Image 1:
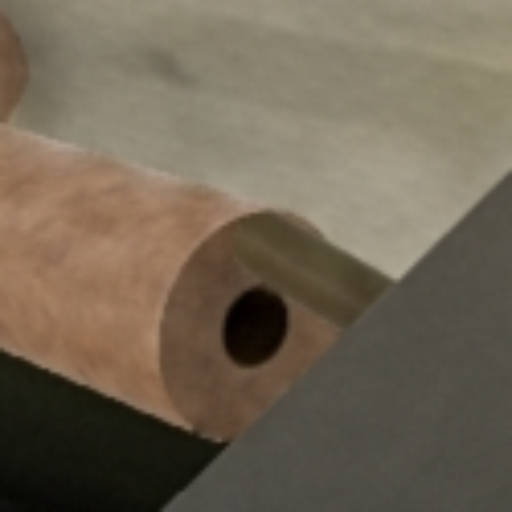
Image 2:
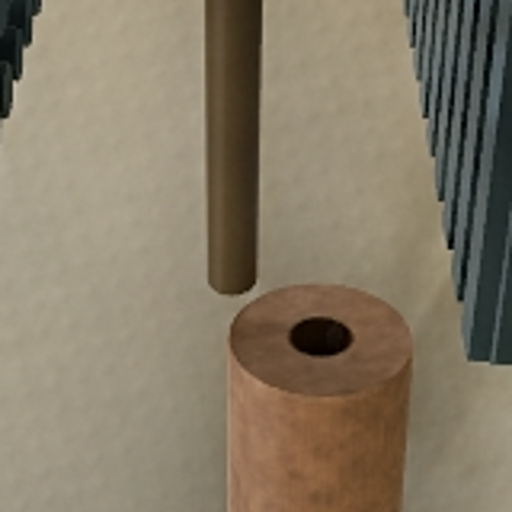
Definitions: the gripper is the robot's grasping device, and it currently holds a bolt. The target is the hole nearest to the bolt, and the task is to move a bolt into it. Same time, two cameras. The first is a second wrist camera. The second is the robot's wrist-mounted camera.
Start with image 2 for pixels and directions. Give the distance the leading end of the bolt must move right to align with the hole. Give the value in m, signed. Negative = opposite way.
0.0085
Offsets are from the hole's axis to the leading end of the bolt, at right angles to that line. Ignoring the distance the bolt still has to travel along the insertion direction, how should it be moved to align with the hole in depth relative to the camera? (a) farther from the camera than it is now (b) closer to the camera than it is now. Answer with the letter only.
b
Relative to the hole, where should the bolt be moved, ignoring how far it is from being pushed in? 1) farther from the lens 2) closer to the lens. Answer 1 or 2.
2
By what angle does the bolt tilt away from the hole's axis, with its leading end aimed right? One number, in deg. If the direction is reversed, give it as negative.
-1
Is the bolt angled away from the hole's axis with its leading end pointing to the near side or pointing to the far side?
Far side
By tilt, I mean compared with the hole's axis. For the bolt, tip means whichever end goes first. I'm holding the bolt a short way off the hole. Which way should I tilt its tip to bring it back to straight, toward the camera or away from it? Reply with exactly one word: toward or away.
toward
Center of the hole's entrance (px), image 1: (255, 326)
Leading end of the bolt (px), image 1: (259, 240)
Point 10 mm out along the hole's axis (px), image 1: (342, 358)
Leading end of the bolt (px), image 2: (232, 280)
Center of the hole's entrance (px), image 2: (320, 336)
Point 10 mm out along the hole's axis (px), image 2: (323, 248)
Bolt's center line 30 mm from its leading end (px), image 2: (233, 15)
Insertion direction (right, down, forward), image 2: [-0.02, 0.89, 0.46]
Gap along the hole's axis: 0.0048 m
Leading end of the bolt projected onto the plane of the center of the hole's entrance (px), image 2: (232, 321)
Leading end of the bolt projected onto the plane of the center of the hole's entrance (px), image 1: (218, 227)
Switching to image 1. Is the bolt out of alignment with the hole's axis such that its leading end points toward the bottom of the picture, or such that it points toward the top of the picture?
Up
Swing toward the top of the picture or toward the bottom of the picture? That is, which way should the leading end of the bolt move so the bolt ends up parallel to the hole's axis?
Down
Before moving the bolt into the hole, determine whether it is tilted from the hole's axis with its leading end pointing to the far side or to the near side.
Far side
